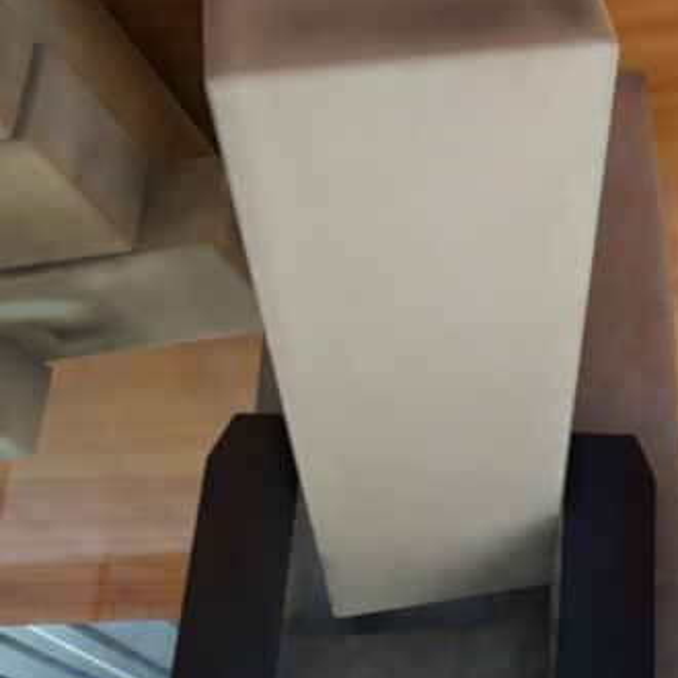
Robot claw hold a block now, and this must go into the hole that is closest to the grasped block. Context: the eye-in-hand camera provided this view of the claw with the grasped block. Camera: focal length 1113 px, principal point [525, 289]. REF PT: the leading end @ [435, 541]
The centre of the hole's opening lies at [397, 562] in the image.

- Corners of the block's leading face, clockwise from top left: [323, 500], [527, 470], [552, 585], [333, 620]
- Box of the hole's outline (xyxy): [289, 488, 505, 639]
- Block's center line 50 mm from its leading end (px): [419, 253]
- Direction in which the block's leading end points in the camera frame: [-0.04, 0.63, 0.78]
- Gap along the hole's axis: 4.3 mm
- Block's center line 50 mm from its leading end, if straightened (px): [269, 353]
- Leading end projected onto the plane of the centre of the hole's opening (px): [444, 552]

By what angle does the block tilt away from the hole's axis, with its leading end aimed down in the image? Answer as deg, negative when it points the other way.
10

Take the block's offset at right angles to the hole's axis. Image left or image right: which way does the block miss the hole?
Image right

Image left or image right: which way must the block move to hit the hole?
Image left

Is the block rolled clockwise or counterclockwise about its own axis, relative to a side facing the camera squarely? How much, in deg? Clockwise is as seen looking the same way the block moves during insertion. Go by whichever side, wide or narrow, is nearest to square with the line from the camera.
Counterclockwise, 5°

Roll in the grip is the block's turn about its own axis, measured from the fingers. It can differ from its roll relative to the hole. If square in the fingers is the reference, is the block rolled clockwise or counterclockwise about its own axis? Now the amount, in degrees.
Counterclockwise, 10°

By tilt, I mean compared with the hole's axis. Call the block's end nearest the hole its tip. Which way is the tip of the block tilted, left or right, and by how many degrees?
Left, 12 degrees

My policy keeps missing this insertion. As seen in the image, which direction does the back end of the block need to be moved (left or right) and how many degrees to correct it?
Left, 12 degrees

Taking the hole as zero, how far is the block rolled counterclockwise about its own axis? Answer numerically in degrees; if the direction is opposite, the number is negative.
10

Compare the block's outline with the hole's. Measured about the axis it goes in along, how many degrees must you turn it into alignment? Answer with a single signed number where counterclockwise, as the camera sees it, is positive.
-10 degrees

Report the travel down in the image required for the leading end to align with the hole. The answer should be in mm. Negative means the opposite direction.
1.0

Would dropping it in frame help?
Yes
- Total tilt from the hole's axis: 16°
